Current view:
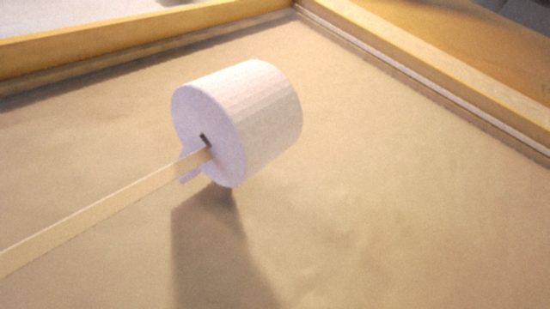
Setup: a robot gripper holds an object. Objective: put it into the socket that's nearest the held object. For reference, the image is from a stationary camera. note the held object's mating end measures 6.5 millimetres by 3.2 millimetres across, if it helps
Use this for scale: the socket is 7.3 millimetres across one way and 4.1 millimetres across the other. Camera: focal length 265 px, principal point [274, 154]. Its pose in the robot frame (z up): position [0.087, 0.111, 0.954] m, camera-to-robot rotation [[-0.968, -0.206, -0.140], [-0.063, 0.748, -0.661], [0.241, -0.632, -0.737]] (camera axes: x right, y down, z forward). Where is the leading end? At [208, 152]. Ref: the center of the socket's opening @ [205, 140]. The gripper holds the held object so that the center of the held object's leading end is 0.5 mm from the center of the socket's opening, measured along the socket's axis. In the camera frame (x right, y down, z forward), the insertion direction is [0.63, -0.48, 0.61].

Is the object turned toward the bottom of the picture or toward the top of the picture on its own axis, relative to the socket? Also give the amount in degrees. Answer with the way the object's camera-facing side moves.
Unclear from this view: somewhere between 7.0° up and 24.0° down. I'd look again from closer, or from another side.

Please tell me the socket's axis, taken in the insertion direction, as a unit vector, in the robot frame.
[-0.60, -0.80, 0.00]

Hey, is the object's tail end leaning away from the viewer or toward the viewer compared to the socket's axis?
toward

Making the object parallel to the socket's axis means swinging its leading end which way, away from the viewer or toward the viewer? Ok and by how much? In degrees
toward, 7.6°

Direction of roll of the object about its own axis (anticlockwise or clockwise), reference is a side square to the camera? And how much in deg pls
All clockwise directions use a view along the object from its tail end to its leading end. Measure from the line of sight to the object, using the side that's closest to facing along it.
Unclear from this view: somewhere between 25.0° clockwise and 6.0° anticlockwise. I'd look again from closer, or from another side.

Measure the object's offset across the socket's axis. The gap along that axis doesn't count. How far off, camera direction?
2.7 mm too far from the camera.

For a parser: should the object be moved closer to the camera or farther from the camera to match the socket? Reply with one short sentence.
It should be moved closer to the camera.

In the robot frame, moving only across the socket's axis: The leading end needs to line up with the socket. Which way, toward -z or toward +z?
+z

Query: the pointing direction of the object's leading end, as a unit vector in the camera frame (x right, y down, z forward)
[0.56, -0.43, 0.71]

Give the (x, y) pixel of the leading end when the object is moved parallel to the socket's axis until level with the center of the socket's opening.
[209, 151]

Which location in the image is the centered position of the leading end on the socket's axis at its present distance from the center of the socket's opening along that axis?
[204, 141]

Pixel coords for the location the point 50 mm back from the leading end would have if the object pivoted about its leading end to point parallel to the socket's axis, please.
[81, 228]

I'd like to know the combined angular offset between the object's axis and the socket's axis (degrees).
7.7°
